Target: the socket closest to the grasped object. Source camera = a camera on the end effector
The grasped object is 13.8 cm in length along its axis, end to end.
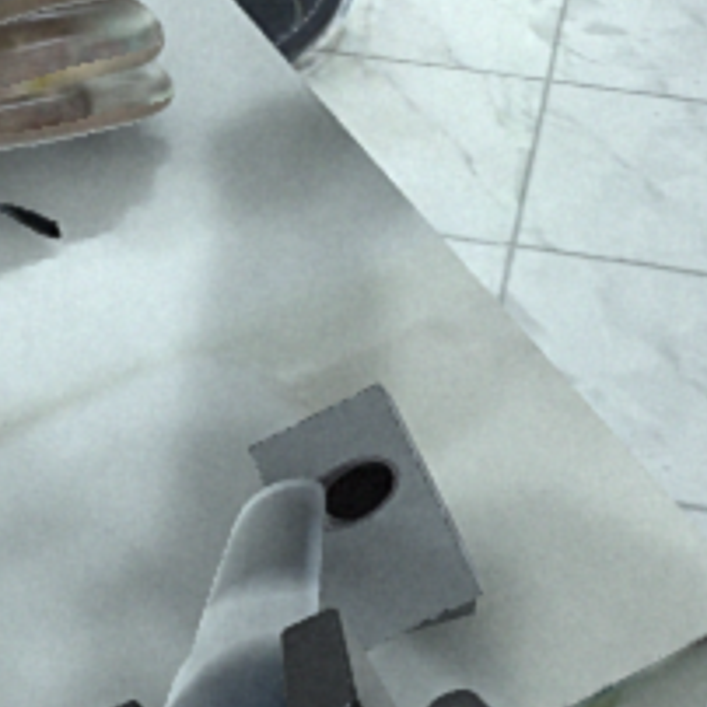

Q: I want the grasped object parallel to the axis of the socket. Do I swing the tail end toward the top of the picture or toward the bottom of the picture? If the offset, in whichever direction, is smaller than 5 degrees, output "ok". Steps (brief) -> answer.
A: Leading end at (280, 508)
50 mm back along its center line: (267, 573)
If it were straight, that would be at (239, 517)
The difference has a component of 55.5 px toward the bottom of the picture
At about 5.81 px/mm, that's 55.5 / 5.81 = 9.6 mm
Its tail end leans asin(9.6 / 50) = 11° that way, so its leading end points toward the top of the picture
So: up
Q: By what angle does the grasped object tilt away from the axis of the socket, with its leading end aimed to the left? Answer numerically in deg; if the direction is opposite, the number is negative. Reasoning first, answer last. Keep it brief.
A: Leading end at (280, 508)
50 mm back along its center line: (267, 573)
If it were straight, that would be at (239, 517)
The difference has a component of 26.3 px to the right
At about 5.74 px/mm, that's 26.3 / 5.74 = 4.6 mm
Its tail end leans asin(4.6 / 50) = 5° that way, so its leading end points to the left
So: 5
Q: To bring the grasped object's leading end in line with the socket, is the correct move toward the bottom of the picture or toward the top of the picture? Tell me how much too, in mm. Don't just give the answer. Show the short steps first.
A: Leading end at (280, 508), socket at (349, 493)
Gap along the axis ≈ 14.1 mm
Pushed straight in, it lands at (289, 506)
Its miss has a component of 12.4 px toward the bottom of the picture
Scale that way ≈ 4.5 px/mm
Offset = 12.4 / 4.5 = 2.8 mm
So: up, 2.8 mm
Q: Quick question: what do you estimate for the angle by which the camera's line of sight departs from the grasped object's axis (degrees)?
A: 13 degrees
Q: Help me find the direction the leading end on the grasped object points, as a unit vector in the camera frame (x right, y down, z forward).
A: [-0.03, -0.16, 0.99]
